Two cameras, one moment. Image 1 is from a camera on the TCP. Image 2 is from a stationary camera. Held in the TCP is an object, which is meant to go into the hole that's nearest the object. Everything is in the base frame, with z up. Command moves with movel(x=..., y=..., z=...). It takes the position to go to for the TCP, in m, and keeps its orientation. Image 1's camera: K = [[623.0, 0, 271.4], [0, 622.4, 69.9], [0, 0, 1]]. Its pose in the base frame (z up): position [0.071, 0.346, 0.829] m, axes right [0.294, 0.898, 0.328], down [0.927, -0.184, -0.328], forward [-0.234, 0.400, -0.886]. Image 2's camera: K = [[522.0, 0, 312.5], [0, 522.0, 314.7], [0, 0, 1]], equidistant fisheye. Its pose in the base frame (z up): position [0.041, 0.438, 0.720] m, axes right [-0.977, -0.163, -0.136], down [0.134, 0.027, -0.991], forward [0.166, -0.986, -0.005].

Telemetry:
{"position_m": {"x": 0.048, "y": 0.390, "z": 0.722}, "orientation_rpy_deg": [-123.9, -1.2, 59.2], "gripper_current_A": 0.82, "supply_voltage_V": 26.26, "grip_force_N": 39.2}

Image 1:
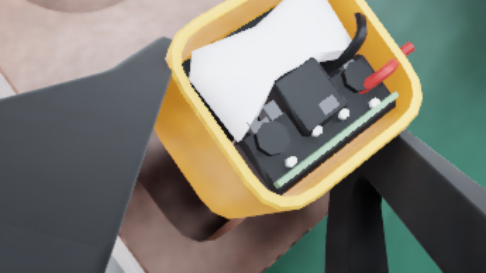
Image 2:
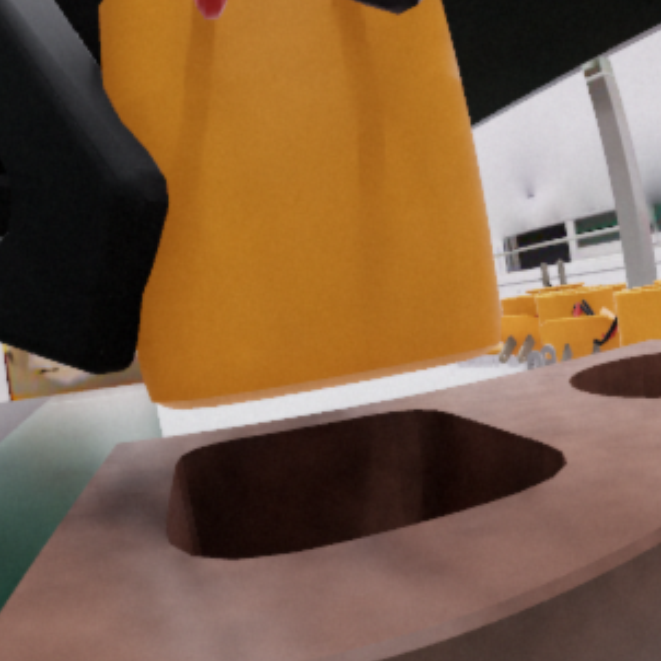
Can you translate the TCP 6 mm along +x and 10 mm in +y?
movel(x=0.054, y=0.400, z=0.722)

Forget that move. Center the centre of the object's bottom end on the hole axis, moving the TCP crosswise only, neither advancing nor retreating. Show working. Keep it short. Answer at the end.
Now at {"x": 0.048, "y": 0.390, "z": 0.722}
Move by {"x": -0.001, "y": -0.003, "z": 0.000}
x: 0.048 - 0.001 = 0.047
y: 0.390 - 0.003 = 0.387
z: 0.722 + 0.000 = 0.722
Final answer: movel(x=0.047, y=0.387, z=0.722)
